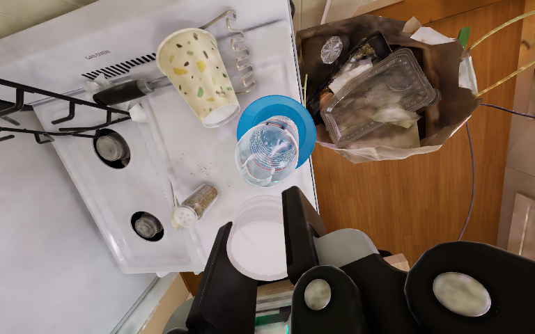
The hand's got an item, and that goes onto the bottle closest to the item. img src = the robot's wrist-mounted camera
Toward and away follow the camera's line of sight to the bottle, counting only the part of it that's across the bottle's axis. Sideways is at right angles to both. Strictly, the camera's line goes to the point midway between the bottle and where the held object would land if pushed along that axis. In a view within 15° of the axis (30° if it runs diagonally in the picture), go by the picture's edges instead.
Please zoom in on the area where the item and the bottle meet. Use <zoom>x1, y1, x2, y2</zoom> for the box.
<zoom>170, 130, 350, 310</zoom>
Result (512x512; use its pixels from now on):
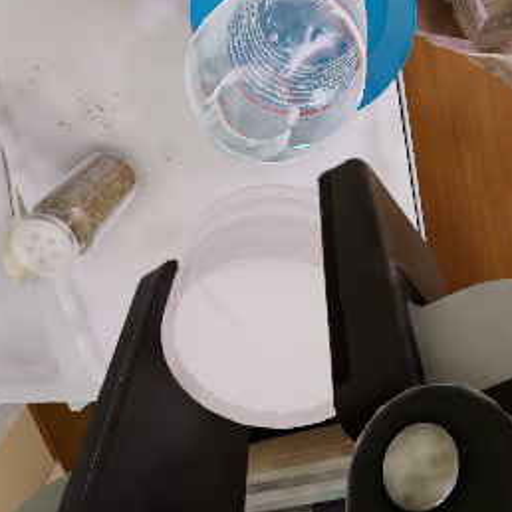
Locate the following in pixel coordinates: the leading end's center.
(277, 271)
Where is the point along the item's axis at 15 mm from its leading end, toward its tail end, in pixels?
(270, 352)
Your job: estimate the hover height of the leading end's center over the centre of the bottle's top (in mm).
71 mm
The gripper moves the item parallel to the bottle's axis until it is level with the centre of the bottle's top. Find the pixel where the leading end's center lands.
(319, 107)
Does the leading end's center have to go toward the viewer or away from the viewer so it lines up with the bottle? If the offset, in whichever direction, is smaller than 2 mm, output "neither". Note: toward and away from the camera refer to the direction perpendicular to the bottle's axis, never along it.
Away
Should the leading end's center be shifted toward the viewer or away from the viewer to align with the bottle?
Away
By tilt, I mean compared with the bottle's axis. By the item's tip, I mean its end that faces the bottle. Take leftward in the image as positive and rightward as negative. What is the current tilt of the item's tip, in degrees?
6°
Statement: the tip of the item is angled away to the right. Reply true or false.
false
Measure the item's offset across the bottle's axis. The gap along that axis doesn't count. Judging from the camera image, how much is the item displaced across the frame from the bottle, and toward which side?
16 mm toward the right
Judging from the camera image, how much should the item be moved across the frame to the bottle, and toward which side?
16 mm toward the left
